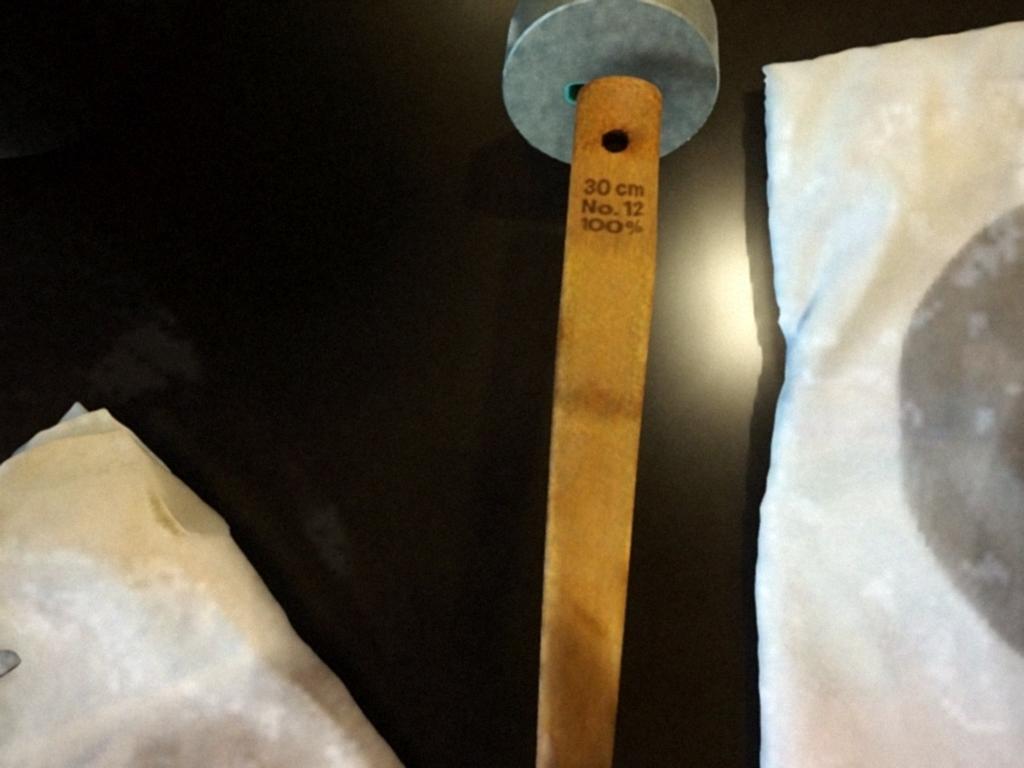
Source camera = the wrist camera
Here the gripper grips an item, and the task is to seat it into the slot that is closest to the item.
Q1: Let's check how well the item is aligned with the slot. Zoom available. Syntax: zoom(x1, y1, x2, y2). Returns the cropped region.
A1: zoom(370, 0, 880, 510)
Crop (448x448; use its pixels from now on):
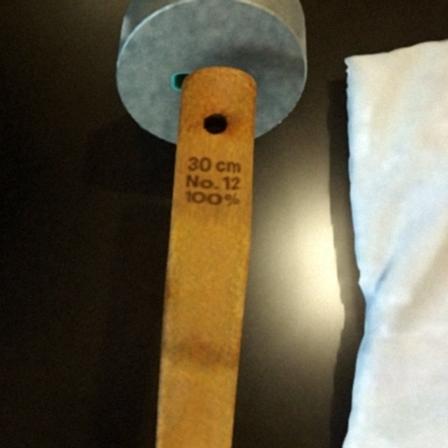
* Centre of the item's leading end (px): (219, 74)
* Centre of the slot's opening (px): (209, 83)
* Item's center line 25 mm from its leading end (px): (215, 144)
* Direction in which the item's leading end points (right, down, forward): [0.10, -0.95, 0.30]
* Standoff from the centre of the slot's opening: 8.8 mm
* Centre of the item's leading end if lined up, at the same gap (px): (208, 103)
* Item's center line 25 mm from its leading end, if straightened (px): (216, 137)
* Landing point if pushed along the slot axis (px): (220, 54)
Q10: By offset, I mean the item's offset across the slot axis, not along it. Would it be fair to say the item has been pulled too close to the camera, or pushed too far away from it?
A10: pulled
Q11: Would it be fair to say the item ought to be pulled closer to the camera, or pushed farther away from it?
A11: pushed
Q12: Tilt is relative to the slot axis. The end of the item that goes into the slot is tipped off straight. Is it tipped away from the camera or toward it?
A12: toward
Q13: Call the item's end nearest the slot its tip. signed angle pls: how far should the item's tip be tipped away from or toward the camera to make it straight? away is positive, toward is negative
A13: +7°
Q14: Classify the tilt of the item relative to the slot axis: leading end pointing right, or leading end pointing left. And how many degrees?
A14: 1 deg right
